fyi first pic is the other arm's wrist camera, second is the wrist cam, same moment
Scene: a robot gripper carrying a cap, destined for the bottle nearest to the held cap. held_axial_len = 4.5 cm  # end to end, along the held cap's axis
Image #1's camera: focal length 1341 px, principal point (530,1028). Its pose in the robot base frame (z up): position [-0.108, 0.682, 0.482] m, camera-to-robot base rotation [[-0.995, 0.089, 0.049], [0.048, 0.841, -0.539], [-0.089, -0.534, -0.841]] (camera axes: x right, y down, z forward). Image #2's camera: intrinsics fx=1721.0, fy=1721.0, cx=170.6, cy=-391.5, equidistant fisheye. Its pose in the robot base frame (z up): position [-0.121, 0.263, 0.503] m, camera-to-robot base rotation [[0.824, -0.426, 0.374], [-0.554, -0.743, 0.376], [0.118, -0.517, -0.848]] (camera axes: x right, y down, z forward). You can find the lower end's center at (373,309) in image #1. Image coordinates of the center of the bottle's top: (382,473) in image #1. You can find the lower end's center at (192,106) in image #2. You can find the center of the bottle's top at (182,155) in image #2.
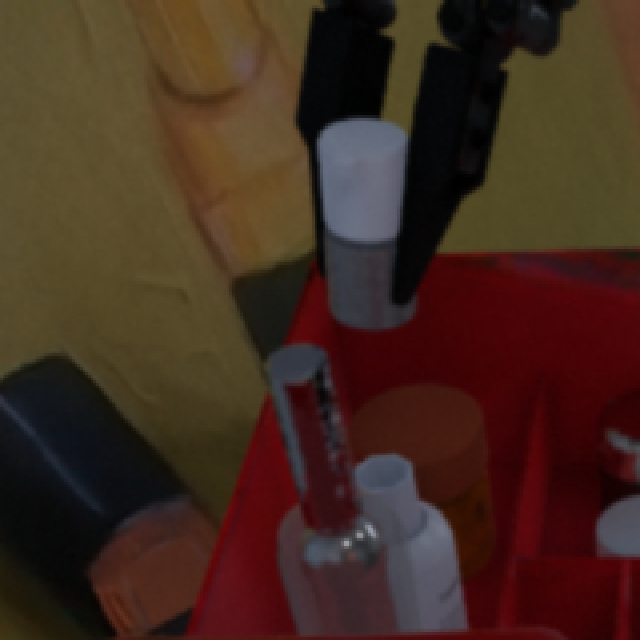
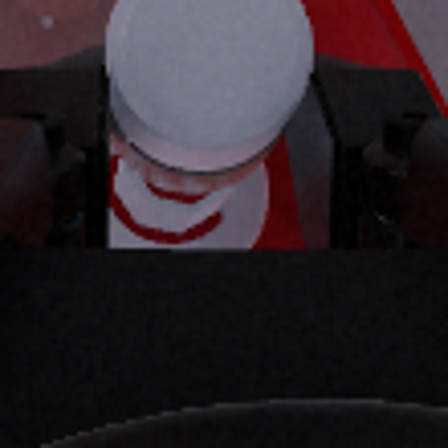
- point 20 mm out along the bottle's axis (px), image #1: (370,415)
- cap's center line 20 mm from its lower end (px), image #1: (369,236)
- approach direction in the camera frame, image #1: [0.09, 0.53, 0.84]
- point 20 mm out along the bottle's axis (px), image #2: (198,127)
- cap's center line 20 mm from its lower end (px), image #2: (199,82)
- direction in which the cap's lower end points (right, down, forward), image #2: [-0.03, 0.43, 0.90]
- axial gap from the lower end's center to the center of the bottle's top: 51.5 mm
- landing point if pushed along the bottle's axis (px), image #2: (152,183)
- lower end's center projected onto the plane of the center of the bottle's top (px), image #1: (403,468)

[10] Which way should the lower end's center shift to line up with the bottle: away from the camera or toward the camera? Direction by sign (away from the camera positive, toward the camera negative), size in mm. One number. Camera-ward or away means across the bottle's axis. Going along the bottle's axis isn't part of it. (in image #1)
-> -0.3

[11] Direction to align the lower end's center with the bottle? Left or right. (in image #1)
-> left

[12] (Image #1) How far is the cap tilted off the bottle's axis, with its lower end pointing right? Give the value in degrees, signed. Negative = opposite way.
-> -8

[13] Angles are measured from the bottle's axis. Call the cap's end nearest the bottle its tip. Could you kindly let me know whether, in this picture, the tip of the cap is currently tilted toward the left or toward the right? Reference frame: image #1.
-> The tip is tilted toward the left.

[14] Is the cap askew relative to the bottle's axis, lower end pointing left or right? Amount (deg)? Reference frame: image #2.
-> 5° right

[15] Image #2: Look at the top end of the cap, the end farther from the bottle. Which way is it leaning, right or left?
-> Left
